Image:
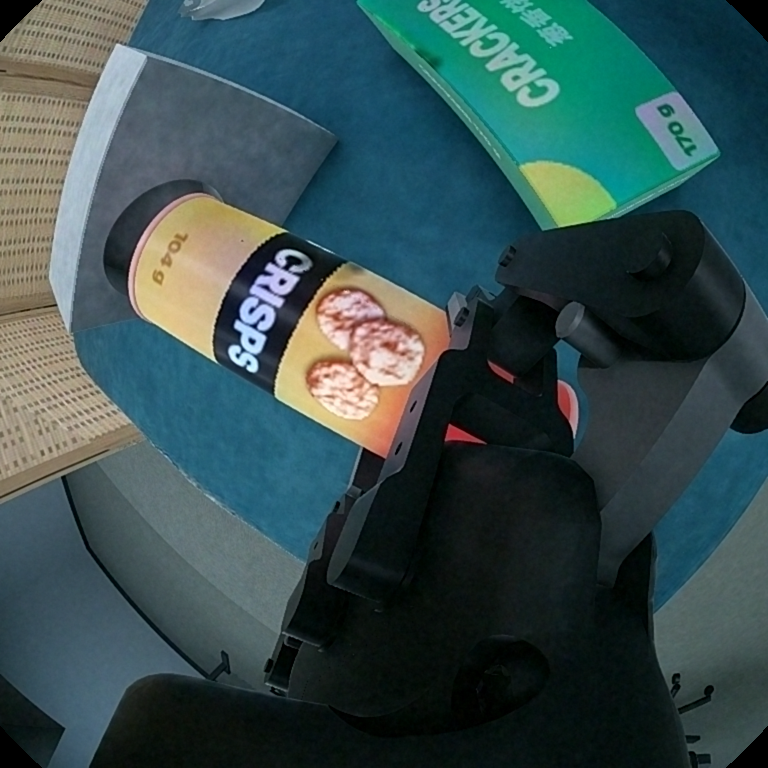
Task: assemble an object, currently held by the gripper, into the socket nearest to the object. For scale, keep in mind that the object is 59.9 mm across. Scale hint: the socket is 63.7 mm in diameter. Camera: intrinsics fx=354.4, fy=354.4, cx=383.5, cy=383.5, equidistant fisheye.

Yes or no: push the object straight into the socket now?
No. Tilt the object's back end 18° left and 4° to the near side, pivoting on its leading end. Then push it straight in.
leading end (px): (180, 258)
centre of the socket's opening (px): (167, 242)
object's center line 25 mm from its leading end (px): (221, 280)
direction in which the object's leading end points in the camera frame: [-0.88, -0.48, -0.03]
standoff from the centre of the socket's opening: 13 mm
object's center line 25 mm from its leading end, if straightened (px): (207, 293)
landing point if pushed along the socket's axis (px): (167, 242)
